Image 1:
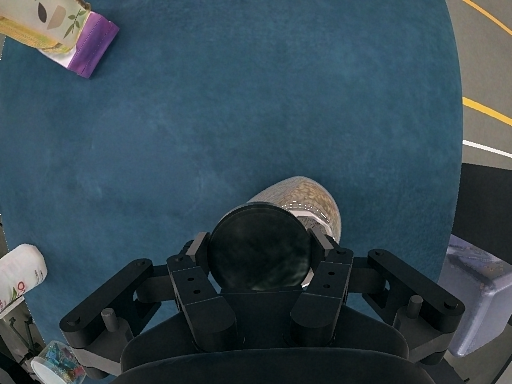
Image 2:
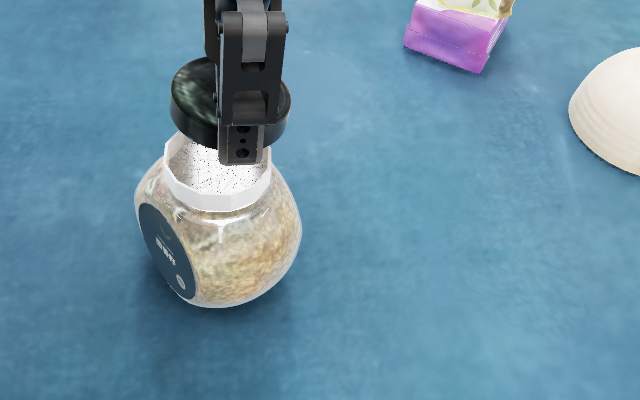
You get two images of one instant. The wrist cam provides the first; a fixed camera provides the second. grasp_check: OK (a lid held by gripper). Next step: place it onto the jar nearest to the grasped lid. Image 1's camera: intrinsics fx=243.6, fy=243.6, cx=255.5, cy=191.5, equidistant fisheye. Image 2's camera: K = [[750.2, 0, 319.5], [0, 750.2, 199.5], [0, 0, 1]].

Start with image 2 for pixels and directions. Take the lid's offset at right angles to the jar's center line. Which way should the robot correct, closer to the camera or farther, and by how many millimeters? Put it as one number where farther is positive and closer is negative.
-27 mm
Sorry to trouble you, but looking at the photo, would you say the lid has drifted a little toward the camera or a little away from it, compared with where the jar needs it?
away
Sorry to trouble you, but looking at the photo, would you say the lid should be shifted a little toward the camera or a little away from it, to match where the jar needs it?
toward
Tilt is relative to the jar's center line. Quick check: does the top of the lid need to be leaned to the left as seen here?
Yes.
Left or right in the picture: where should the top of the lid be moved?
Left
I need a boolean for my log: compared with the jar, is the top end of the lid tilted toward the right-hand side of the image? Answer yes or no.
yes
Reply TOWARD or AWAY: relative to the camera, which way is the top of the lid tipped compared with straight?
AWAY
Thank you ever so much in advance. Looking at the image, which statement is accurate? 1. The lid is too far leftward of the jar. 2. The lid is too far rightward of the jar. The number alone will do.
2
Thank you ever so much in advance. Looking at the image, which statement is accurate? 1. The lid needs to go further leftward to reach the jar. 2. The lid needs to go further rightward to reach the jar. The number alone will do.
1
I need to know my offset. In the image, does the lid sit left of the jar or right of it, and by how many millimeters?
Right of it, 5 mm
